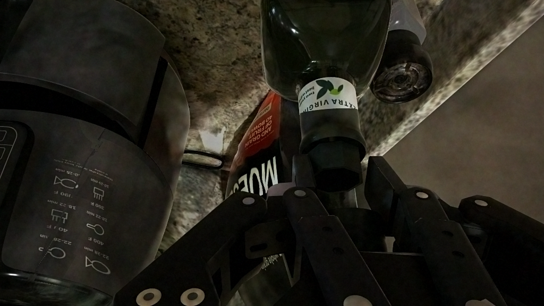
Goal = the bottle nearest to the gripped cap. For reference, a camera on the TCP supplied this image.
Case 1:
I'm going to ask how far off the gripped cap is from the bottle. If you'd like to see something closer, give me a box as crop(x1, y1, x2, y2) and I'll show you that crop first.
crop(300, 140, 410, 250)
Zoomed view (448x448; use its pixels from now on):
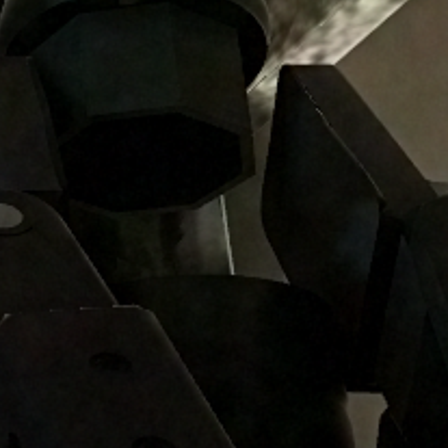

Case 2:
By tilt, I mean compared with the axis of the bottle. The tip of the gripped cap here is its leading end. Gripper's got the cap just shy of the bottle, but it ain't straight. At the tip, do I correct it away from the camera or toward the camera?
Away

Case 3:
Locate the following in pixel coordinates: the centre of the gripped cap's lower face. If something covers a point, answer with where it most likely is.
[180, 327]

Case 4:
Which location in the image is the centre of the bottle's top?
[145, 165]

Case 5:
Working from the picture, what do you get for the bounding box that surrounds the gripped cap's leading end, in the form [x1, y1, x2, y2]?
[31, 273, 334, 373]

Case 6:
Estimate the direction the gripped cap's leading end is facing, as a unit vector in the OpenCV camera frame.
[0.01, -0.87, 0.50]

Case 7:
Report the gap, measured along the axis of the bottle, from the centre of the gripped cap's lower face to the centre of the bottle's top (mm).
19.6 mm

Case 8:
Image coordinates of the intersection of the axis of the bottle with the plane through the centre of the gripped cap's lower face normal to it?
[163, 328]

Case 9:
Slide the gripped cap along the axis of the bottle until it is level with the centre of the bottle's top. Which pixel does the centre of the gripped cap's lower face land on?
[161, 164]
